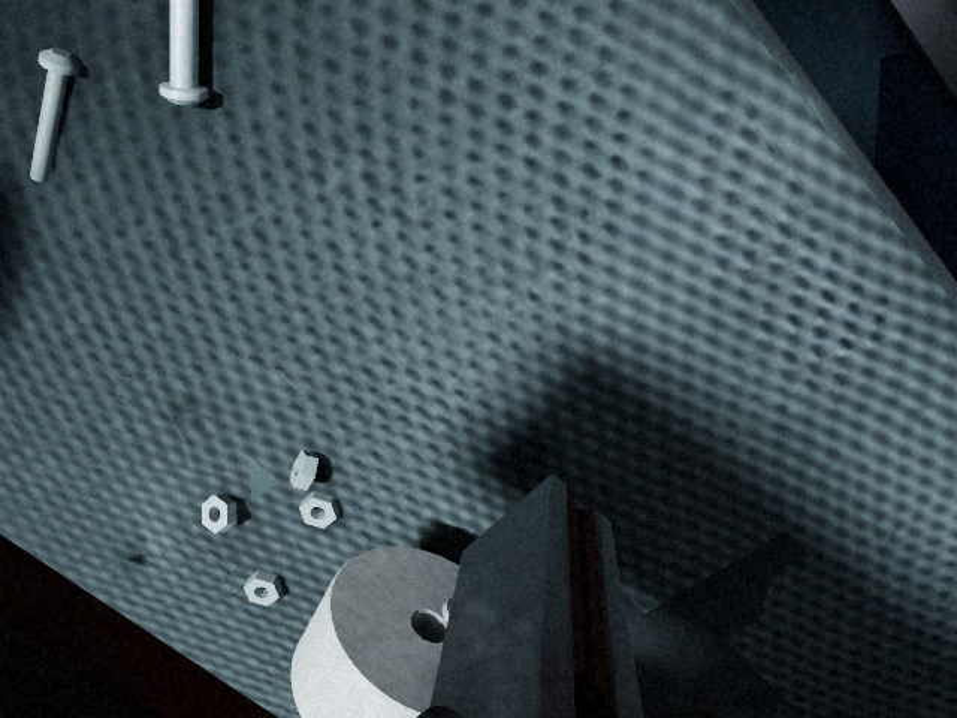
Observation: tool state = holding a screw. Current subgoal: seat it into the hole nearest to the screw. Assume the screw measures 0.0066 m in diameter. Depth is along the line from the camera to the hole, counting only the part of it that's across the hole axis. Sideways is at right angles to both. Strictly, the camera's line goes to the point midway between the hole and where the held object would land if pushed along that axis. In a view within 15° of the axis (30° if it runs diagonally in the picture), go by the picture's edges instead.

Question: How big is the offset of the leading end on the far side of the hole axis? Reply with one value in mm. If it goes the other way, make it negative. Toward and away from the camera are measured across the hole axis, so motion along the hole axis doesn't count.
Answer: 3.0
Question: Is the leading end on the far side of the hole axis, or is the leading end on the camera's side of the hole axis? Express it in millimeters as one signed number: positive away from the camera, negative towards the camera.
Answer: 3.0
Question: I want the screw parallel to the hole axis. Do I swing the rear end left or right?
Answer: Left
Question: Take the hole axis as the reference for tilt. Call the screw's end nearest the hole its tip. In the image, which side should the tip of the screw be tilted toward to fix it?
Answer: Right
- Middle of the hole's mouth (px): (430, 625)
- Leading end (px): (450, 620)
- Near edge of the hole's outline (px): (421, 638)
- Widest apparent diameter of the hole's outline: 42 px
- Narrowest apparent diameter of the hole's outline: 29 px
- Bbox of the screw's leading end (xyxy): [437, 604, 463, 635]
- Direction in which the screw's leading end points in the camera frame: [-0.67, 0.63, 0.39]
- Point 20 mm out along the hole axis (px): (476, 552)
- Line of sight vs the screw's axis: 55 degrees
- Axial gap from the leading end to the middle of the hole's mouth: 1.3 mm
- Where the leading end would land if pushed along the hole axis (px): (447, 624)
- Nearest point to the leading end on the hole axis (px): (432, 621)
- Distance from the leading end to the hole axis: 4.1 mm
